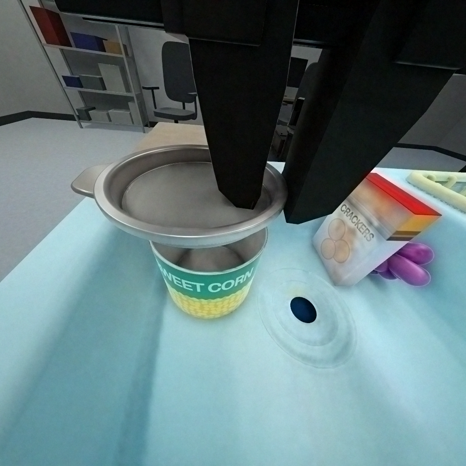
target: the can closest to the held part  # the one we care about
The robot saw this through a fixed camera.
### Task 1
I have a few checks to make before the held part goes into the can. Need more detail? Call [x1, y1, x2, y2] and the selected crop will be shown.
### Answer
[60, 140, 330, 410]
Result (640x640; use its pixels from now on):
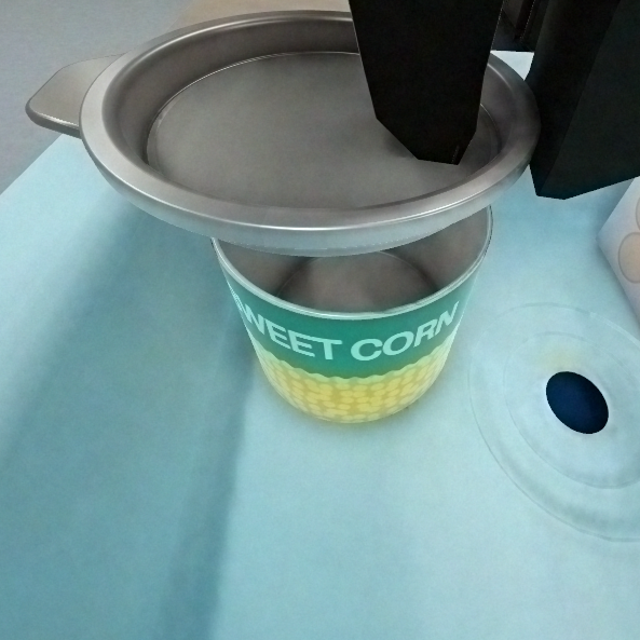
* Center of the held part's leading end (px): [335, 129]
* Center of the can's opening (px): [358, 197]
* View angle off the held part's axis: 58°
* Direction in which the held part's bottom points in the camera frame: [-0.09, 0.70, 0.71]
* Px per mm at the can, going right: 4.6
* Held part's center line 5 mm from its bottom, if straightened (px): [334, 101]
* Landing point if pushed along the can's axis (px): [339, 220]

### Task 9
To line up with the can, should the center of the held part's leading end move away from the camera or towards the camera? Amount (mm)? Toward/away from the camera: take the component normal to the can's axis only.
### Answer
Away, 7 mm

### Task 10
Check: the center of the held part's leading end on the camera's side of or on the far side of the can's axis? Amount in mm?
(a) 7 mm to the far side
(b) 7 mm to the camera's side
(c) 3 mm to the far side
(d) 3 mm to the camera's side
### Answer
b

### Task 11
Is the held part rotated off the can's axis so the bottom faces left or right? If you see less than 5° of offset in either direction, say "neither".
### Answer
neither
